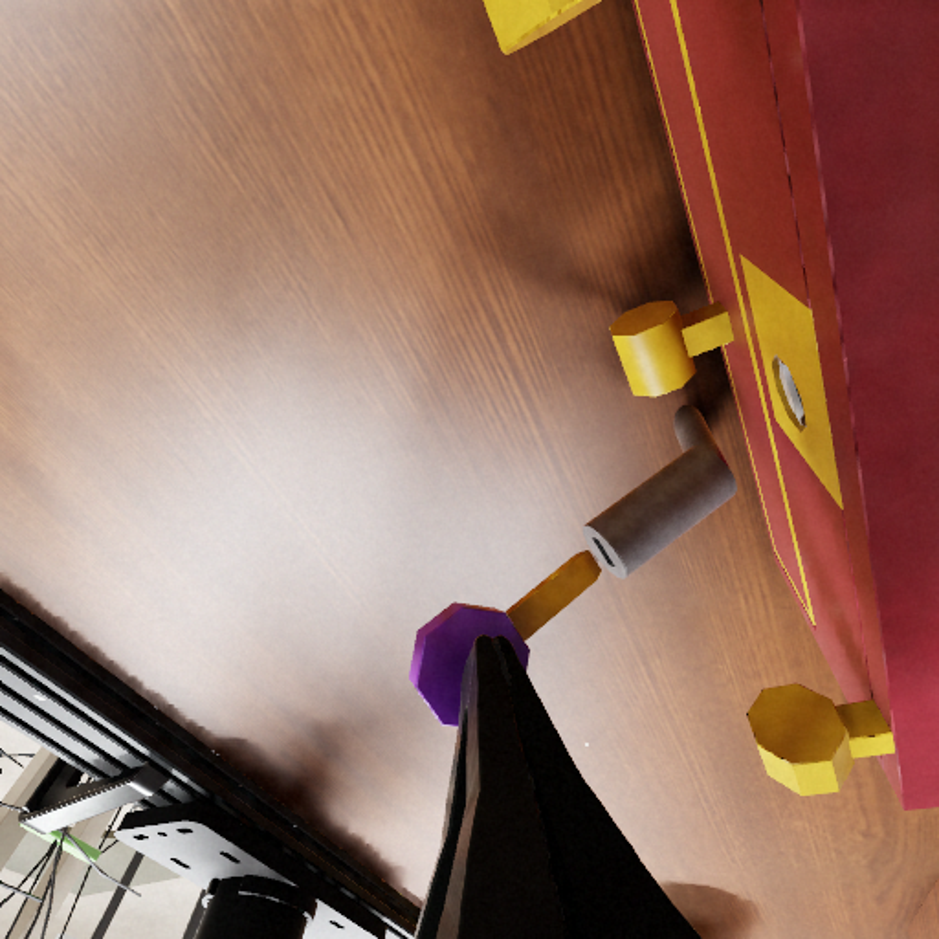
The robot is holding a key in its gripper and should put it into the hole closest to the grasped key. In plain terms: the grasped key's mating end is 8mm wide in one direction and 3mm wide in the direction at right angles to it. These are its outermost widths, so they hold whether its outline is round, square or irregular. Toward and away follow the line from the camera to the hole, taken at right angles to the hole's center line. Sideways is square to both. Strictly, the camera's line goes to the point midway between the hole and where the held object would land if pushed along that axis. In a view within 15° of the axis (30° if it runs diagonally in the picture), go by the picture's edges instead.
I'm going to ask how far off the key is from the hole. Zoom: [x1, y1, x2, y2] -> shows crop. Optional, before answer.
[500, 470, 690, 660]
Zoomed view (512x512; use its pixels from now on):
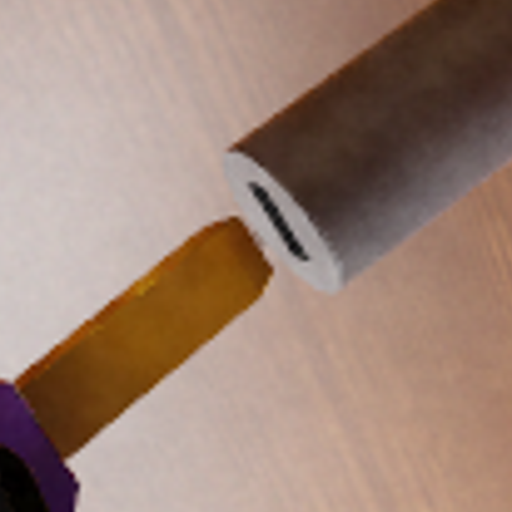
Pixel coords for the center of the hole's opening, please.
[278, 221]
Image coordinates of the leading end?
[254, 243]
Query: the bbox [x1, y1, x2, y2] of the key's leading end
[230, 211, 279, 274]
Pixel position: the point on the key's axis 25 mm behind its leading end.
[53, 408]
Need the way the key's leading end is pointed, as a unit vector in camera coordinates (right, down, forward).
[0.78, -0.54, 0.30]
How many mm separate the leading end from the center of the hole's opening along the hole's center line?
4.8 mm
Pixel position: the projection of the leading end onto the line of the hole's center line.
[240, 249]
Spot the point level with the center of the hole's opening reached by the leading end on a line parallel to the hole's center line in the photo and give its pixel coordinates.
[294, 213]
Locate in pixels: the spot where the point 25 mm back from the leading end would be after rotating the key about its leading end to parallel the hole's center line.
[41, 400]
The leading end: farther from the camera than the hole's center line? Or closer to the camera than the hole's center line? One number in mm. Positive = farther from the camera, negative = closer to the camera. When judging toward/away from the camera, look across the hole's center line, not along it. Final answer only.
-5.9
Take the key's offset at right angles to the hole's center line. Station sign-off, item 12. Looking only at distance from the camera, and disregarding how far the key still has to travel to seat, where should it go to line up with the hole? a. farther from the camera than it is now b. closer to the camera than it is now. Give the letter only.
a
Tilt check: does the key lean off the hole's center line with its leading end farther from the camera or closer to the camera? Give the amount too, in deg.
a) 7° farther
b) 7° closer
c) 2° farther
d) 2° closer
a
